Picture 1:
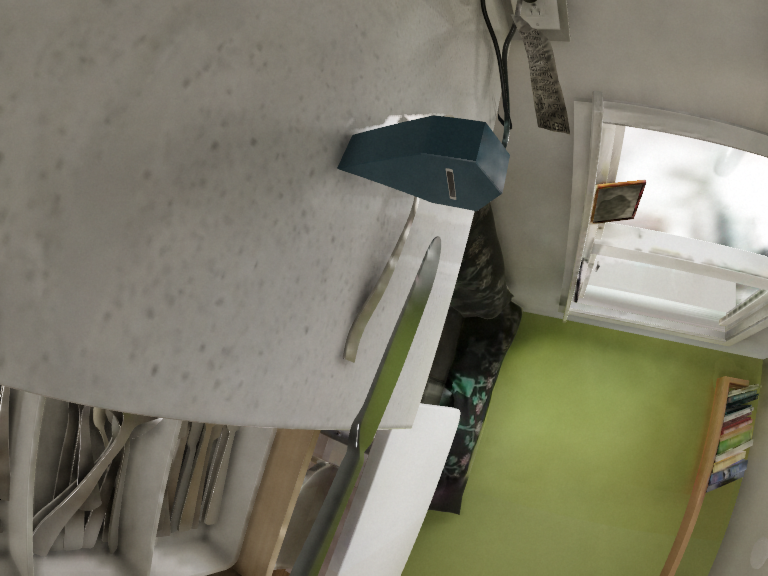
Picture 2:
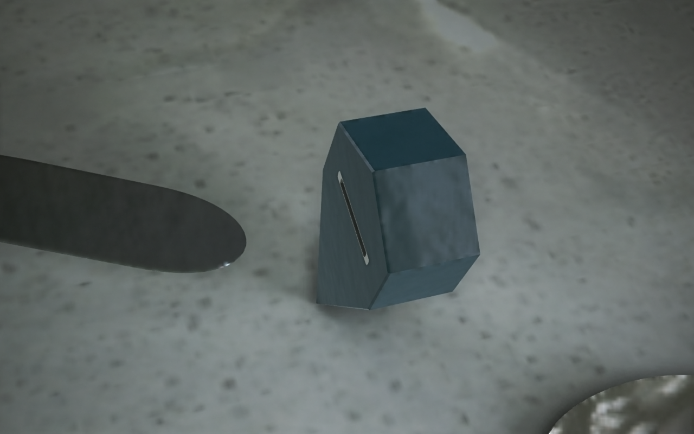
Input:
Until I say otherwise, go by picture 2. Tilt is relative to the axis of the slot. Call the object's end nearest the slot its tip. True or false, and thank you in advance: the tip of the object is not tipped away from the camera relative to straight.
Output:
True

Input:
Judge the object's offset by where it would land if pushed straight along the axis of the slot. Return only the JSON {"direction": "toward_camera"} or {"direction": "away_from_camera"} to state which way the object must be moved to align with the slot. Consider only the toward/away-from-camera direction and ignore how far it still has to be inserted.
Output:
{"direction": "away_from_camera"}

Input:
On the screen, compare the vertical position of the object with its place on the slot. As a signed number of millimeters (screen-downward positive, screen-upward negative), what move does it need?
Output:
-1.8 mm

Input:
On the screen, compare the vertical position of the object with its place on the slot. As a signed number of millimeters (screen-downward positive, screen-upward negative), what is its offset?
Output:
+1.8 mm

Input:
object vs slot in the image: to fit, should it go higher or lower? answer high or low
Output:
high

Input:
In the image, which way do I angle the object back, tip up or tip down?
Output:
Tip up
